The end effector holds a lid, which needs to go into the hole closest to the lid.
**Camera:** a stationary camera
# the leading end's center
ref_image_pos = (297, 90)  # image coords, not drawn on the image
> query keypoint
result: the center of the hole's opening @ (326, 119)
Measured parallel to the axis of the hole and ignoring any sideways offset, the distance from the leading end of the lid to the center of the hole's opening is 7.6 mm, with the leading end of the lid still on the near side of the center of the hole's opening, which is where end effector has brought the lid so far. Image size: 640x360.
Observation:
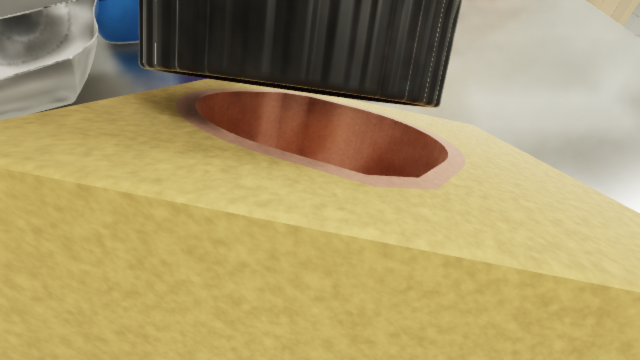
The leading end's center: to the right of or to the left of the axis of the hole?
Left
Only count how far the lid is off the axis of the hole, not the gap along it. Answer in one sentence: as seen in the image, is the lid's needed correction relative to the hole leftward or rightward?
Its needed correction is rightward.
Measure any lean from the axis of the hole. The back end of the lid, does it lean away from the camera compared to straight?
Yes
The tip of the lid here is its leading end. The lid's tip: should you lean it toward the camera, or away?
away
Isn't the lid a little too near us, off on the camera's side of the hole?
Yes
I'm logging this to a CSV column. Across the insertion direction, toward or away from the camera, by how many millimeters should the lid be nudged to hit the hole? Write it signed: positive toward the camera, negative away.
-7.6
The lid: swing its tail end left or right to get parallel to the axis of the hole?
Right
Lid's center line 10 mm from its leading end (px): (302, 48)
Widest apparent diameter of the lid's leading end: 302 px
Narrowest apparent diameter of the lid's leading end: 6 px
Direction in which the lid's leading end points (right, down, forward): [-0.13, 0.96, 0.27]
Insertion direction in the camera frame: [-0.19, 0.90, 0.40]
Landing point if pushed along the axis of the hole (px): (293, 119)
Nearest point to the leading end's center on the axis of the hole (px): (331, 93)
